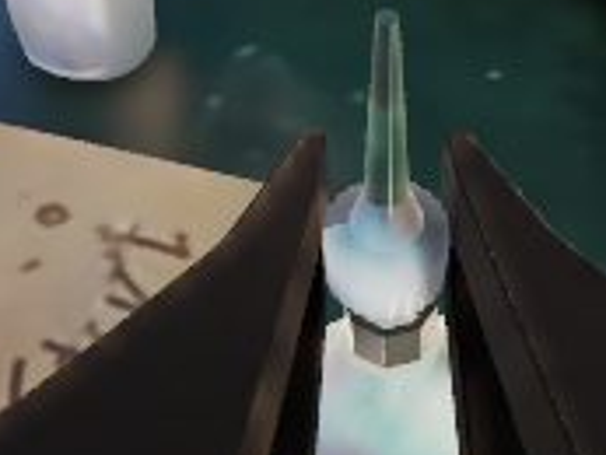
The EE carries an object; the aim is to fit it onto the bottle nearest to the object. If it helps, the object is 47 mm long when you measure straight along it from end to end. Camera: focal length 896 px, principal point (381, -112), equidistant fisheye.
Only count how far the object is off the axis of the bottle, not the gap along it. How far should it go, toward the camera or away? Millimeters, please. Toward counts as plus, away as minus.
+3.2 mm
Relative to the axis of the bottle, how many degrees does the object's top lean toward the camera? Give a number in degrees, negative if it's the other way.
9.0
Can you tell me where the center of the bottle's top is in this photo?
(390, 299)
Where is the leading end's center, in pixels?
(385, 267)
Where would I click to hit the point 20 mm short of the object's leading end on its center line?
(386, 182)
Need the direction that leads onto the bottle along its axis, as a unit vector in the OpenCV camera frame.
[0.02, 0.89, 0.46]
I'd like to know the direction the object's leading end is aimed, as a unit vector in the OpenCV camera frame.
[0.00, 0.81, 0.59]
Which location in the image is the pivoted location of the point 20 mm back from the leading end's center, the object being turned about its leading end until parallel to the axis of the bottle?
(382, 161)
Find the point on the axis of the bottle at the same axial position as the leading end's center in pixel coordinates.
(389, 286)
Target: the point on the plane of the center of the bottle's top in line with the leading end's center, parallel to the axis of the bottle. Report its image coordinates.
(386, 281)
